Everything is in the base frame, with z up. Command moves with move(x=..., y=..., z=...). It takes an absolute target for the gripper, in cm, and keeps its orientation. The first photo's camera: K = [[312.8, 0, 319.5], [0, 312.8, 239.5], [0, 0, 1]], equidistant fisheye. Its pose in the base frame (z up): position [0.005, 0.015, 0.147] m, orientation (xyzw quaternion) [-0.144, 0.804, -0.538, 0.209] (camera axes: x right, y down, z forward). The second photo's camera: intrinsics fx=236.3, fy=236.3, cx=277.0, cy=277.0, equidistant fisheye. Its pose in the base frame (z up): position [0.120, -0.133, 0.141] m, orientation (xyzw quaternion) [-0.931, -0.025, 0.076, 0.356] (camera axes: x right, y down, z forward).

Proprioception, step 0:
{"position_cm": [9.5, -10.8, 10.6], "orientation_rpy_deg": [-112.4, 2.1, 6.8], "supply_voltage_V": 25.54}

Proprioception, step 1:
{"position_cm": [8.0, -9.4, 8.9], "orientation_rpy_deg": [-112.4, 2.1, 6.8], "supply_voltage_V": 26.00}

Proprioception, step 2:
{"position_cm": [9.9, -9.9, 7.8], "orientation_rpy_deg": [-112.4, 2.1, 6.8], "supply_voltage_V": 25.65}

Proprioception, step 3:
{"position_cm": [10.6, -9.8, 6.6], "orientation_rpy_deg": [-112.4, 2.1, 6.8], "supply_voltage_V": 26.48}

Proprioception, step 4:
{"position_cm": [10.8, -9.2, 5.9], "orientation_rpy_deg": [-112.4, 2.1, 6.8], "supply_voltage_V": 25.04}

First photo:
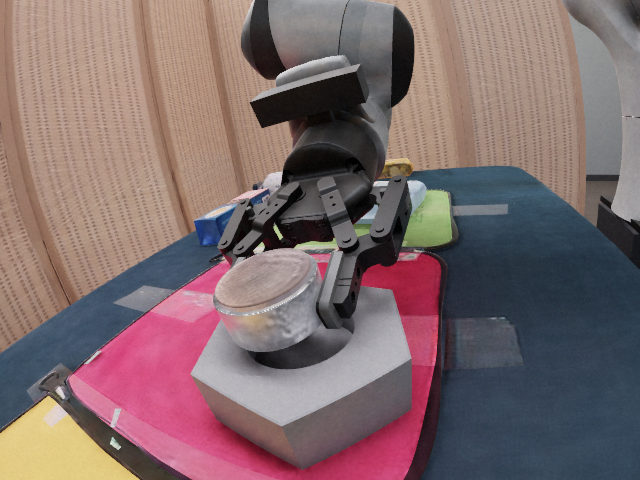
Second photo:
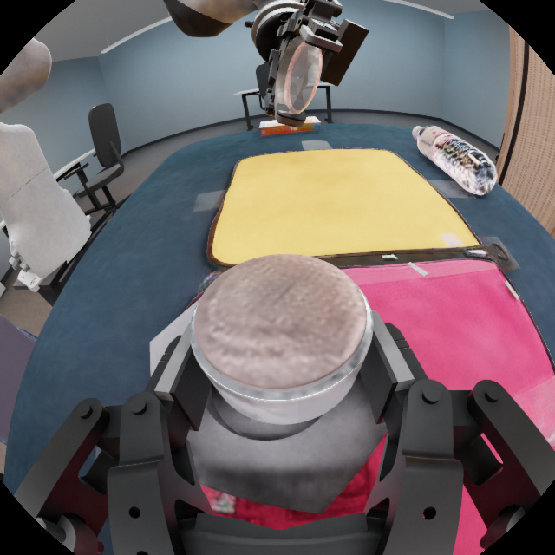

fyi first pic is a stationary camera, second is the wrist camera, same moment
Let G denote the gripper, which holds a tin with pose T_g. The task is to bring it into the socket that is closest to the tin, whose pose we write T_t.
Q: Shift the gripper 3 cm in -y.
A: move(x=10.8, y=-12.2, z=5.9)

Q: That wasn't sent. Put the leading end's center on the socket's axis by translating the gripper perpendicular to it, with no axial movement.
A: move(x=9.9, y=-9.5, z=5.9)
